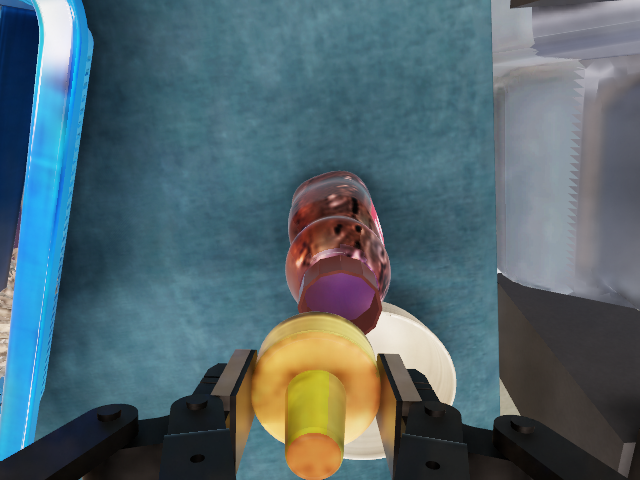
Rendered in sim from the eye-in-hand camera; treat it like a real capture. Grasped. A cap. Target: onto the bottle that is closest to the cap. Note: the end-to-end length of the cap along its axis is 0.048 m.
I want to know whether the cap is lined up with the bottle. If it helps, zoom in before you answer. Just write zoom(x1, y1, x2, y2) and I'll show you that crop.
zoom(150, 140, 480, 470)
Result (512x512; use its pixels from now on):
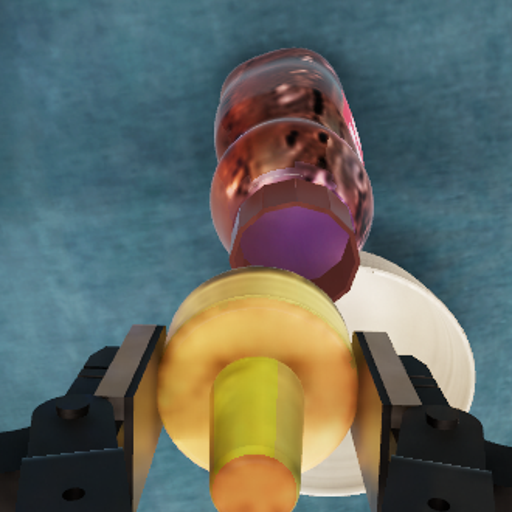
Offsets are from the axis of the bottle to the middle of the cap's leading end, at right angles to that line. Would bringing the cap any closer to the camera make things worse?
No
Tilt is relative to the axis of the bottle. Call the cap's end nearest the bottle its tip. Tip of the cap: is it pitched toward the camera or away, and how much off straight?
Away, 9°
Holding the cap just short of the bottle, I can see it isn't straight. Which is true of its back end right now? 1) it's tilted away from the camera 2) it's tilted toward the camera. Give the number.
2
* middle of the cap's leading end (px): [258, 349]
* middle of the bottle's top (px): [294, 261]
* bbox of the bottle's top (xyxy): [230, 202, 359, 316]
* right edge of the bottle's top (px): [360, 260]
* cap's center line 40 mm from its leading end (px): [255, 461]
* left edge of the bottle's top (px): [229, 262]
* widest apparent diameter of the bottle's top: 130 px
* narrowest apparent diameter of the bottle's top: 114 px
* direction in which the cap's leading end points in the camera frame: [0.01, -0.21, 0.98]
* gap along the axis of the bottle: 35.1 mm
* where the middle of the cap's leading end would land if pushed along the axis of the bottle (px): [260, 269]
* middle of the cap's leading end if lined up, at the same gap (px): [299, 339]
